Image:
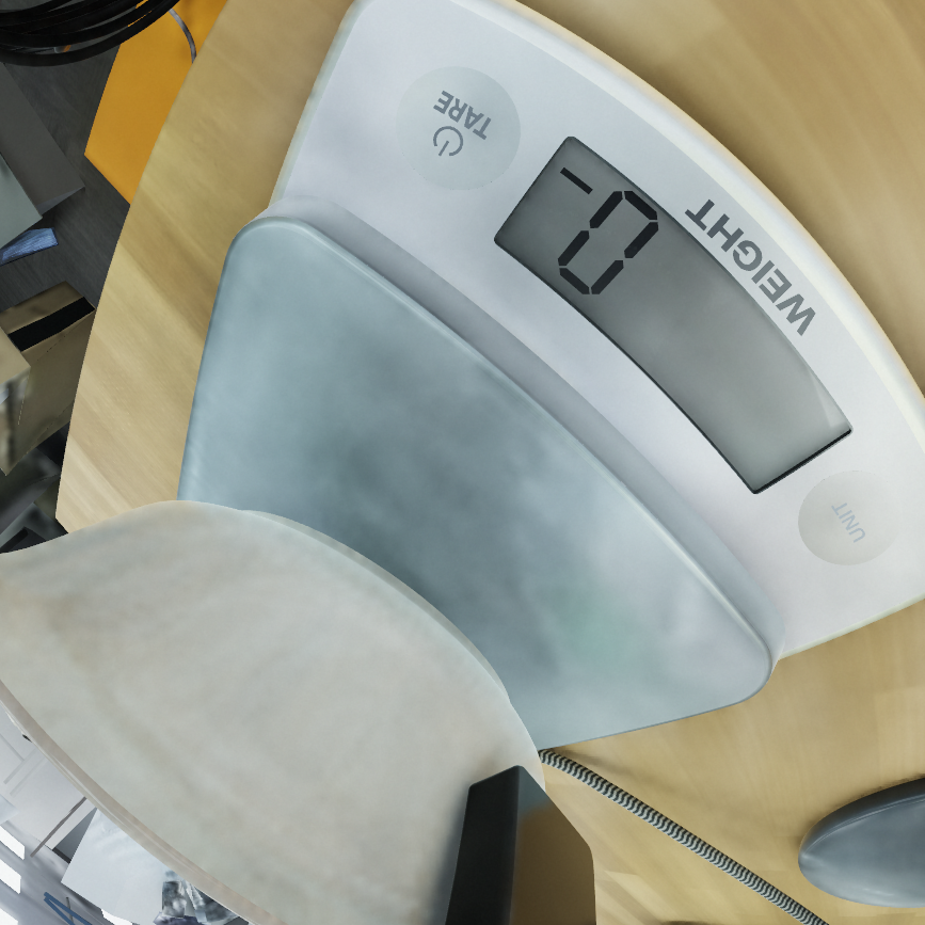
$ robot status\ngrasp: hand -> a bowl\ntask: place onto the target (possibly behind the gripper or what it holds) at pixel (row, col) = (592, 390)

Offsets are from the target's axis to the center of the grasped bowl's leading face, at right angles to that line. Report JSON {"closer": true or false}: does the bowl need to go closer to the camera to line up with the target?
{"closer": false}
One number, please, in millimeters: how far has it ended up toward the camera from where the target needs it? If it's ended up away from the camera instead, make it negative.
+9 mm
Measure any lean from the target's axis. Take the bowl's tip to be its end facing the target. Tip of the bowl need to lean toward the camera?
No
